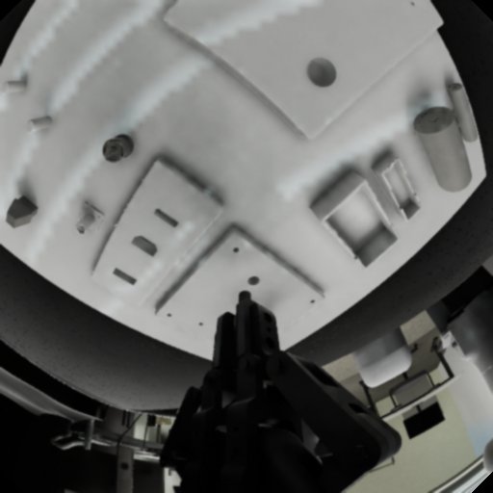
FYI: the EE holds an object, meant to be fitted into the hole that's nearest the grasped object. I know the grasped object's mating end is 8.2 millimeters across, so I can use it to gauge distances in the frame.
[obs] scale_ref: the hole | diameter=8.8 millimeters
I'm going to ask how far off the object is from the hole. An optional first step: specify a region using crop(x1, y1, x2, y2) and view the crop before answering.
crop(190, 220, 290, 320)
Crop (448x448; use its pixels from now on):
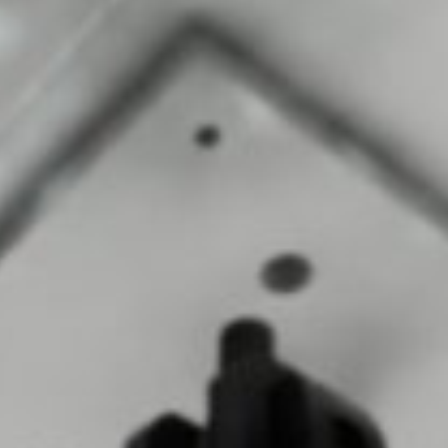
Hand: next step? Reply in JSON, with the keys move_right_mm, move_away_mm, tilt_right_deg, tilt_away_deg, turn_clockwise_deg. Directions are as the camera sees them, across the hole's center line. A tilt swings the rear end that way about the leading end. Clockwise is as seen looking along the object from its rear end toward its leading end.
{"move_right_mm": 7.7, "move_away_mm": 6.9, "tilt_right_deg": 6, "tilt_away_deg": 0, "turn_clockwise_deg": 0}
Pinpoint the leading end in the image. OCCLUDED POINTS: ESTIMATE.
(246, 334)
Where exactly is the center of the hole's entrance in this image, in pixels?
(286, 274)
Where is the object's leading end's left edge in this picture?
(219, 336)
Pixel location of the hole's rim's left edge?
(260, 278)
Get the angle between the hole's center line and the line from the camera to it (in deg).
44
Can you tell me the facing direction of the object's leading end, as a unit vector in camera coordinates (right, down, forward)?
[0.00, -0.58, 0.81]
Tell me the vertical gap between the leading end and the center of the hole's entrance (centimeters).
1.90
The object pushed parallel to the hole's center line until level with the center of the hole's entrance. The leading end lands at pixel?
(236, 251)
